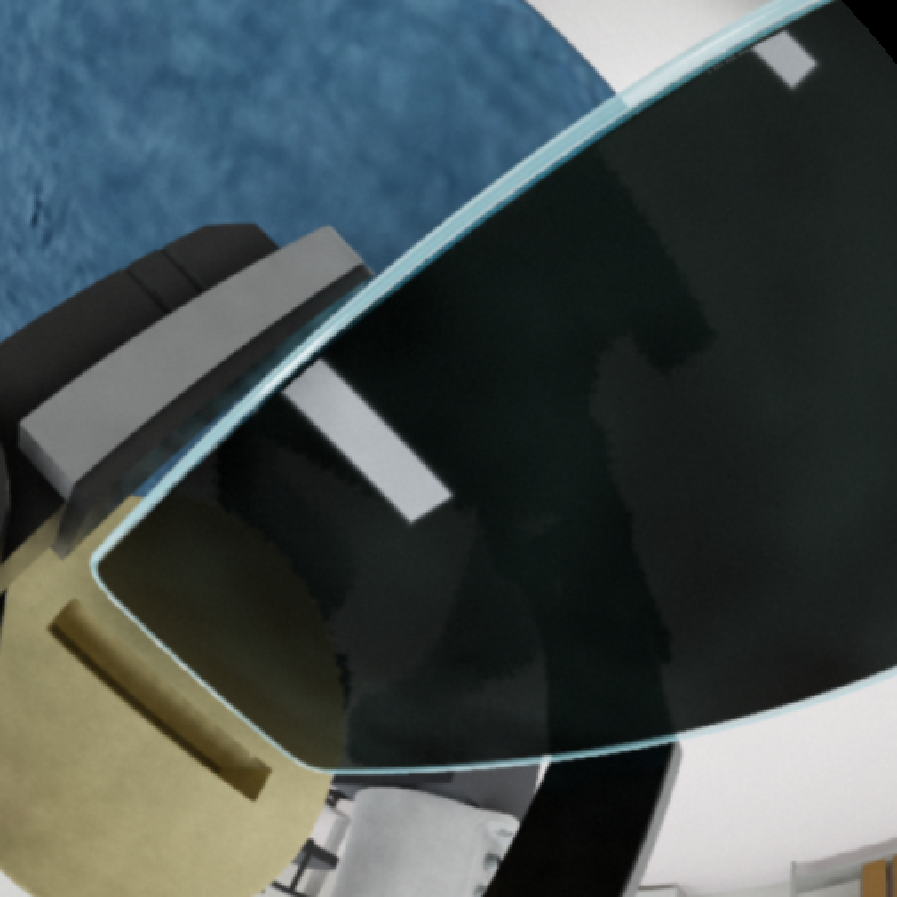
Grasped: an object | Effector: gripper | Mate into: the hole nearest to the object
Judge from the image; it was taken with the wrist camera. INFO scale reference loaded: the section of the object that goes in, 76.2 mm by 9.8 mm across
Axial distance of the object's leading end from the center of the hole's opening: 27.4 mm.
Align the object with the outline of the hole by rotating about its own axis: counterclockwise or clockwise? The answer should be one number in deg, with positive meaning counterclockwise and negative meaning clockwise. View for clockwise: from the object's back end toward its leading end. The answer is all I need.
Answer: 1

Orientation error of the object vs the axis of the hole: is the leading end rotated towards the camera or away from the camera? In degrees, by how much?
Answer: away, 1°

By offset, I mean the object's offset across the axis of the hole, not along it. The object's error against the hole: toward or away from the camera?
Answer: Away

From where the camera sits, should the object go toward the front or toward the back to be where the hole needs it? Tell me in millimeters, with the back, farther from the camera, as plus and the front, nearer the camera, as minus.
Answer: -1.3 mm

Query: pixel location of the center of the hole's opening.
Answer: [166, 709]

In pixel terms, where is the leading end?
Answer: [211, 668]

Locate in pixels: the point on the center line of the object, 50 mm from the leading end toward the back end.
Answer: [358, 626]

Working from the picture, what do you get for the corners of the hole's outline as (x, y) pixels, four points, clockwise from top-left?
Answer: [74, 596], [272, 769], [254, 803], [44, 628]

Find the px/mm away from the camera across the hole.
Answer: 3.2

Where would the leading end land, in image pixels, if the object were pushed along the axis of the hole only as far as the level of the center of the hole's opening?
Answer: [164, 681]

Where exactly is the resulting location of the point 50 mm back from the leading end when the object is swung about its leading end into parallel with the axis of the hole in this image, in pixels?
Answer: [361, 624]
